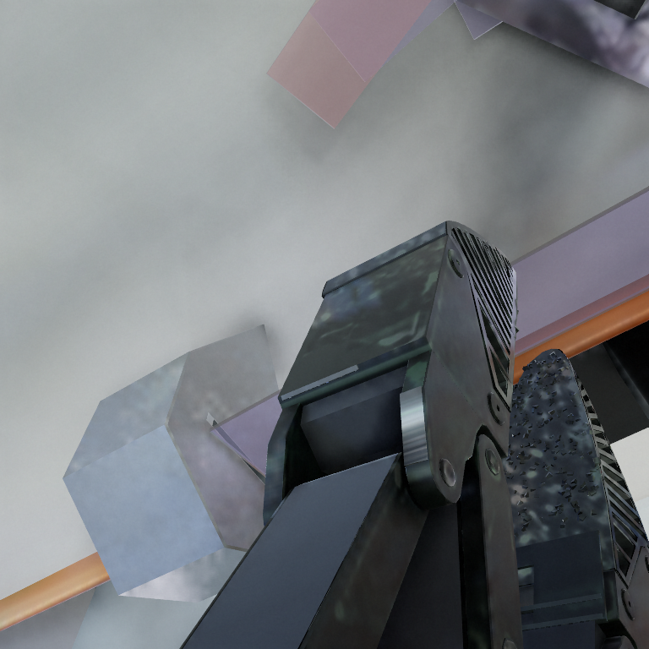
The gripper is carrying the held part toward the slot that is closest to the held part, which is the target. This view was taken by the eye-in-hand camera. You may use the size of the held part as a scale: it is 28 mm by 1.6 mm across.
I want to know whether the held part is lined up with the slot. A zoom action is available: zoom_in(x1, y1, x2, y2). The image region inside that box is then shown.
zoom_in(170, 400, 300, 530)
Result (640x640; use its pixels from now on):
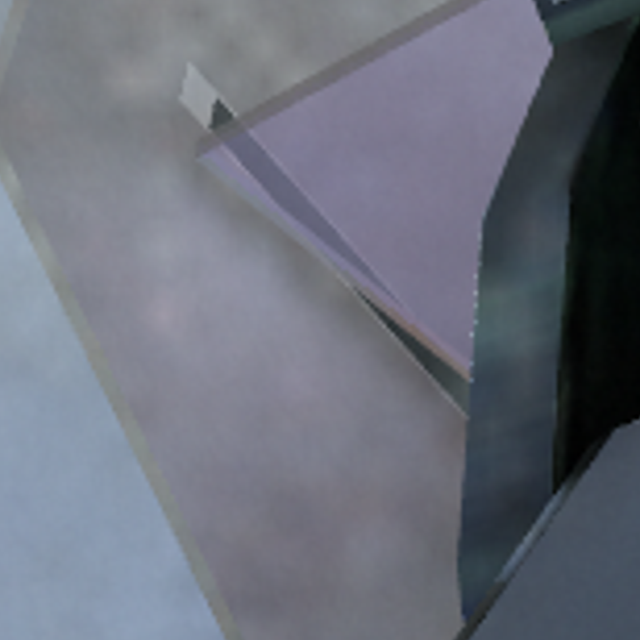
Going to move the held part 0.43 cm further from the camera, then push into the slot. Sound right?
Not yet. Swing the held part's rear end 3° further from the camera, pivoting on its leading end. Turn it 9° clockwise, as seen from its rear end. Then make that move, and guide it straight in.
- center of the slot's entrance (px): (354, 270)
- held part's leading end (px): (348, 272)
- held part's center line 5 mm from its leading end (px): (412, 238)
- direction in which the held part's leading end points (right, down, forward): [-0.82, 0.47, 0.32]
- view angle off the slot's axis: 63°
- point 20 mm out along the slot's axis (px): (622, 138)
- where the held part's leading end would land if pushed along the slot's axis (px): (324, 284)
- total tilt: 3°
